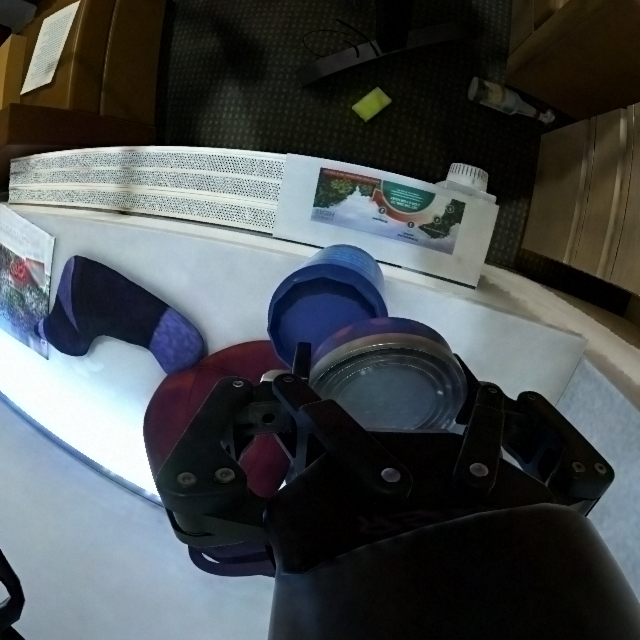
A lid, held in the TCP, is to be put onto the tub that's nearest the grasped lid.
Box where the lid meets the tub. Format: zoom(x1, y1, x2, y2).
zoom(220, 200, 580, 560)
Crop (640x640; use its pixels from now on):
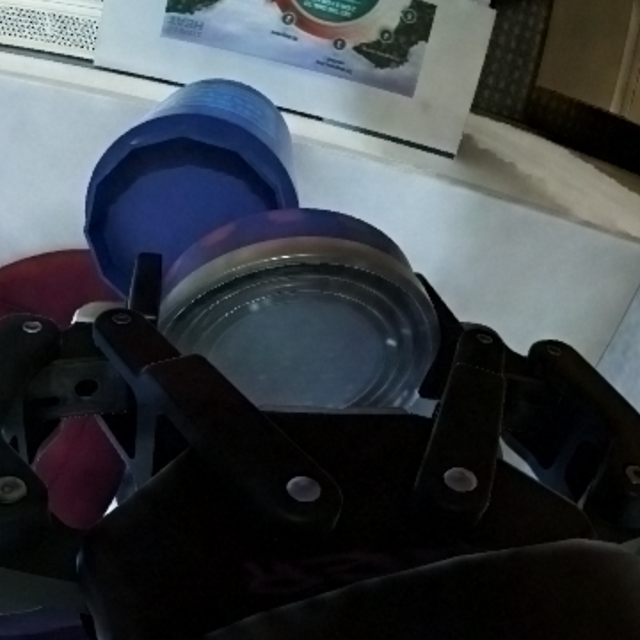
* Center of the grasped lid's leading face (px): (287, 322)
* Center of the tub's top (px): (183, 235)
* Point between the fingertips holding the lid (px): (277, 279)
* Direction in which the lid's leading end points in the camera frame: [0.05, -0.53, 0.85]
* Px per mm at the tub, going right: 3.2
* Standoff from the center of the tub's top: 28.4 mm
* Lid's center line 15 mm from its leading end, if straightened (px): (288, 353)
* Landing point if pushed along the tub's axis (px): (286, 275)

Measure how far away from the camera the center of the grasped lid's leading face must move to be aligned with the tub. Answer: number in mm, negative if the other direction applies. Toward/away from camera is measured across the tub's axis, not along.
-8.0

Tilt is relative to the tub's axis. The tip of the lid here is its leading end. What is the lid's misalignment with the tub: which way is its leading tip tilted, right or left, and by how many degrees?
Left, 8 degrees

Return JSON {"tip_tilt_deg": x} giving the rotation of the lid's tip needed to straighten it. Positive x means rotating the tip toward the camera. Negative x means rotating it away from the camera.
{"tip_tilt_deg": -11}

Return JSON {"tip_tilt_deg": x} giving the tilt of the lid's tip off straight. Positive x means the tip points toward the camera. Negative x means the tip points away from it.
{"tip_tilt_deg": 11}
